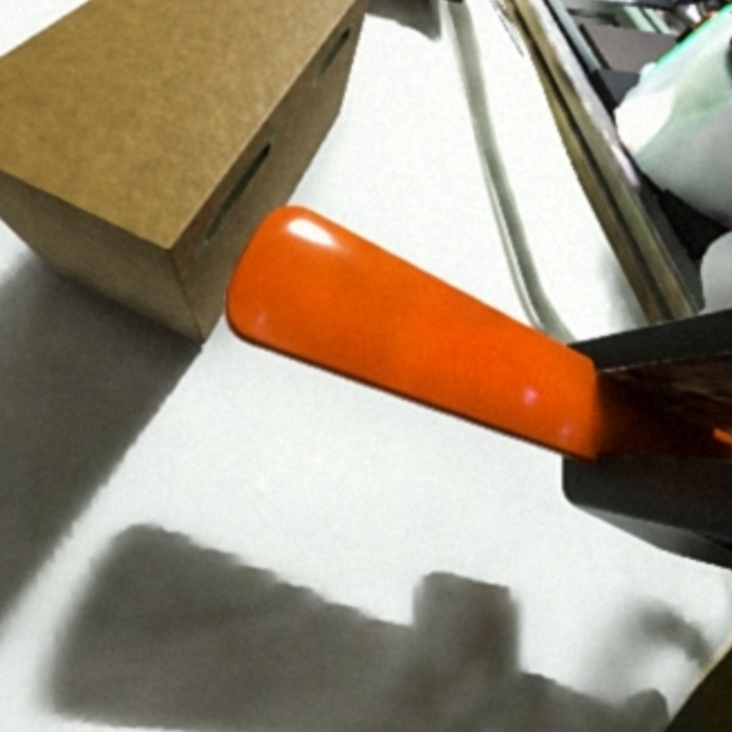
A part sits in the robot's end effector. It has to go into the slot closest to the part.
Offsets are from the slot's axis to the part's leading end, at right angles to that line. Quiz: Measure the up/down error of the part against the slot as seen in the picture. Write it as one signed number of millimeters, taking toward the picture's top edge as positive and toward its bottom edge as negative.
-9.2 mm
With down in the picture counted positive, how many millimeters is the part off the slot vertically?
9.2 mm
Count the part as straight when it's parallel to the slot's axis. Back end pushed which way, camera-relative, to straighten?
Toward the camera.
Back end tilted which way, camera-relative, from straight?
Away from the camera.
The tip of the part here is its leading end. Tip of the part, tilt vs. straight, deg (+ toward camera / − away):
8°
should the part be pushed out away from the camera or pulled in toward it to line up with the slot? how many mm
pushed out away from the camera, 11.1 mm
